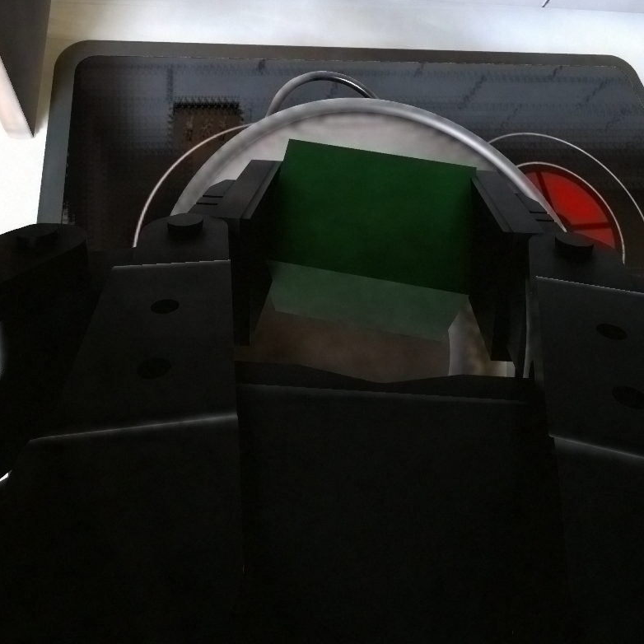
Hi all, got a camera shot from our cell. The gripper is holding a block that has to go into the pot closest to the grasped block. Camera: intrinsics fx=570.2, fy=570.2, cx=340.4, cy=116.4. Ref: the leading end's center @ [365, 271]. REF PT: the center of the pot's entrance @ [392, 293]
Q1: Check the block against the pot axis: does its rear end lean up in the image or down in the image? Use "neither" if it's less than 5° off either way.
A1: neither

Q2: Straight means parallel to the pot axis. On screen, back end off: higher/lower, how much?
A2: Higher, 2°

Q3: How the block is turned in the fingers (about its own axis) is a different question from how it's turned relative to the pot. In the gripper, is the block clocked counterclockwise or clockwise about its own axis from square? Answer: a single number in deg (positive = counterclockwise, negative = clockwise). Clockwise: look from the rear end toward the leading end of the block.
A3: -7

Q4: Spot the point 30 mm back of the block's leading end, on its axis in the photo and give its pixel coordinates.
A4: [370, 222]

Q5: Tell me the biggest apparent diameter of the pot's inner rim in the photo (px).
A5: 482 px

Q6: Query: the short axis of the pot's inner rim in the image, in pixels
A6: 421 px

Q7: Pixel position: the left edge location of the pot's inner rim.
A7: [162, 277]

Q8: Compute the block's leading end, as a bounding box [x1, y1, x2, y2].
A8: [275, 210, 449, 341]

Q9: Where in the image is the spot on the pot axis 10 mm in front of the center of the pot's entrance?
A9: [405, 282]

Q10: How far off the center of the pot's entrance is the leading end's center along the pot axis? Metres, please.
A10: 0.0097 m

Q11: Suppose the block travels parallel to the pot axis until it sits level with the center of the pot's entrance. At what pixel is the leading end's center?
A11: [355, 282]

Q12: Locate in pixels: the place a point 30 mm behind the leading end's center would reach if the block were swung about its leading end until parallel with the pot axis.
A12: [407, 227]

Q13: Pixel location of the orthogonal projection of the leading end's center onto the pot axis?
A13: [405, 283]

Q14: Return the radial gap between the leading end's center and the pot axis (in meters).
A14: 0.0104 m
